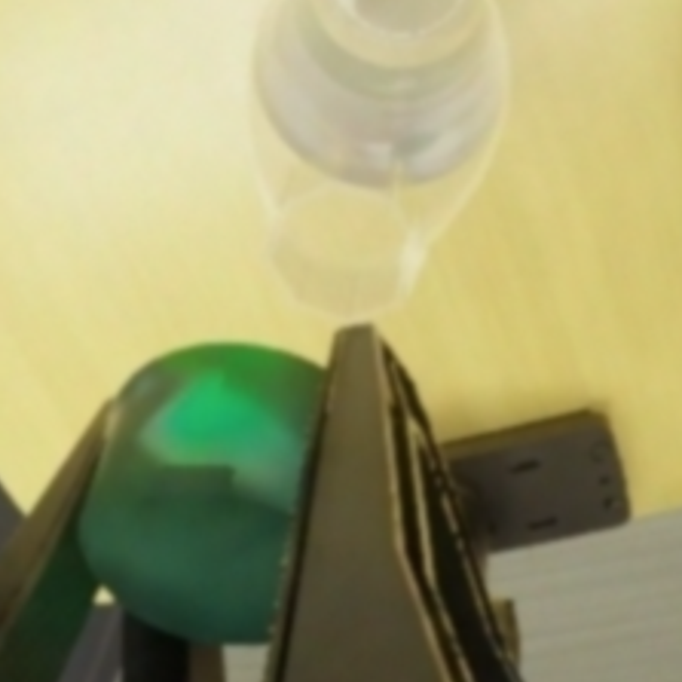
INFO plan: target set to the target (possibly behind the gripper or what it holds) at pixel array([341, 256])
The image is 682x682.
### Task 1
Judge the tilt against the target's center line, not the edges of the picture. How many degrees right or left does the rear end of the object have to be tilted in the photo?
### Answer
5° left.
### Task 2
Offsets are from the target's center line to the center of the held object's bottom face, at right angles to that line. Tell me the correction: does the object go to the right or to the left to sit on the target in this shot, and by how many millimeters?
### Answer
To the right, 6 millimeters
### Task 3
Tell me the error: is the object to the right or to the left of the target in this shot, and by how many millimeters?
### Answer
To the left, 6 millimeters
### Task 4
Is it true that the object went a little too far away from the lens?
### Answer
Yes
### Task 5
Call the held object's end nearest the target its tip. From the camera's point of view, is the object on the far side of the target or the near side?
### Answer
The far side
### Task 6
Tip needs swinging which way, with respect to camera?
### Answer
Away from the camera.
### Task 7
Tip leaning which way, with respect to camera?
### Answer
Toward the camera.
